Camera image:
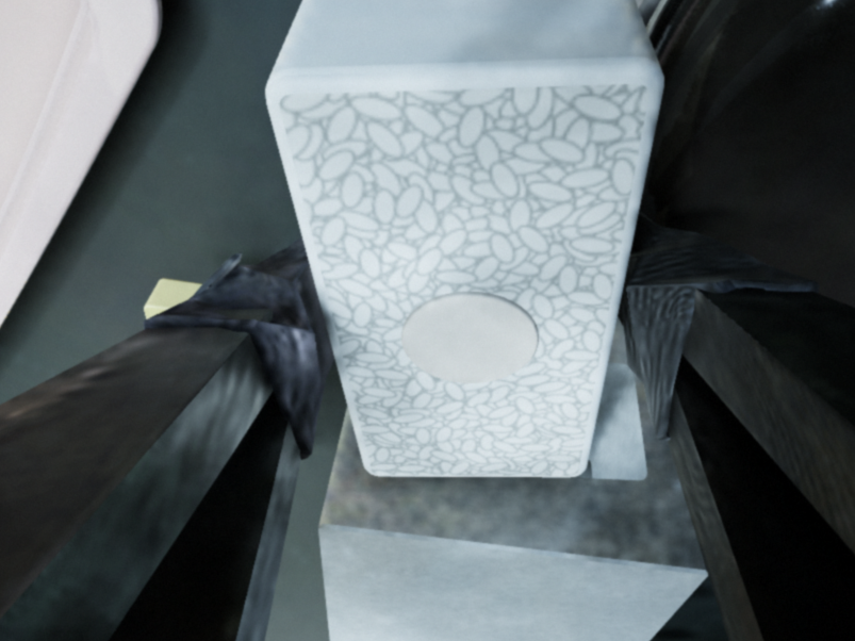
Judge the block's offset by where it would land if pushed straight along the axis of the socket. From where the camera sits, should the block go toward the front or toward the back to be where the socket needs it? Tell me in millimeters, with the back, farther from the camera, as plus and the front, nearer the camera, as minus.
+15 mm

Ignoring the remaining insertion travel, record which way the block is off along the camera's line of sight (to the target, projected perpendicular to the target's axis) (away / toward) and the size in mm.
Toward, 15 mm

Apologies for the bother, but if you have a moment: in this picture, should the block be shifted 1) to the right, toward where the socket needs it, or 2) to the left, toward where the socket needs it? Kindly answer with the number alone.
1

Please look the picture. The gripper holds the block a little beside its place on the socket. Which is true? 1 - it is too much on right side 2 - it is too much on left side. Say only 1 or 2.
2

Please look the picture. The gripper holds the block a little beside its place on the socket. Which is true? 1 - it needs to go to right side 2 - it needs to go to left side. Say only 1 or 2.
1

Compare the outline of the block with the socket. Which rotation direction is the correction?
Clockwise

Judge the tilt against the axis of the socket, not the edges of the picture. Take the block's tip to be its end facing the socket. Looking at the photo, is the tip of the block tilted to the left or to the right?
To the right.

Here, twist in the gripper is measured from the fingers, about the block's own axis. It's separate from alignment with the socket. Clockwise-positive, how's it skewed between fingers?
+2°

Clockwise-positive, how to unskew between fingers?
-2°

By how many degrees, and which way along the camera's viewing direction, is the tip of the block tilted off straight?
3° away from the camera
